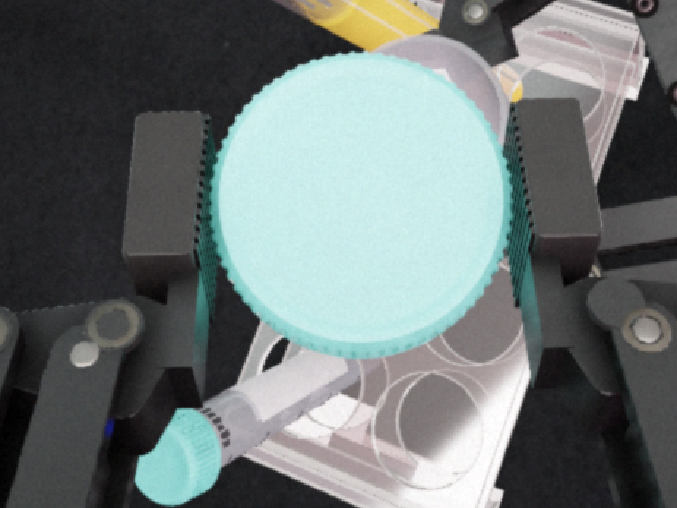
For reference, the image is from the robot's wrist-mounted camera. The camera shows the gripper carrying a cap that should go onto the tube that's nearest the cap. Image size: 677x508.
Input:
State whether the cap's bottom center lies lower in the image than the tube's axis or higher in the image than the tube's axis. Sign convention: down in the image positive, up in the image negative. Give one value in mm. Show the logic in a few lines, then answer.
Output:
Bottom at (361, 211), tube at (419, 119)
Gap along the axis ≈ 36.7 mm
Pushed straight on, it lands at (415, 241)
Its miss has a component of 122.2 px down in the image
Scale that way ≈ 6.38 px/mm
Offset = 122.2 / 6.38 = 19.2 mm
Answer: 19.2
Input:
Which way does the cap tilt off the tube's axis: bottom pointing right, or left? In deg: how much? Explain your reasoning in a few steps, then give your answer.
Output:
Bottom at (361, 211)
10 mm back along its center line: (361, 200)
If it were straight, that would be at (340, 200)
The difference has a component of 20.5 px right
At about 8.75 px/mm, that's 20.5 / 8.75 = 2.3 mm
Its rear end leans asin(2.3 / 10) = 13° that way, so its bottom points left
Answer: left, 13°
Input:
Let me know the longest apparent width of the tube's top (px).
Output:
179 px
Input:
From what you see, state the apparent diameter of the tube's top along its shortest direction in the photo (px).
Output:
170 px
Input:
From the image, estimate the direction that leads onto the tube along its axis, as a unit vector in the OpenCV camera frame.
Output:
[0.19, 0.23, 0.95]
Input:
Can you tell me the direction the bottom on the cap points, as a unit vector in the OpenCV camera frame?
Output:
[-0.05, 0.23, 0.97]
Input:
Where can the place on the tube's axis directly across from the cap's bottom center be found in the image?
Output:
(367, 58)
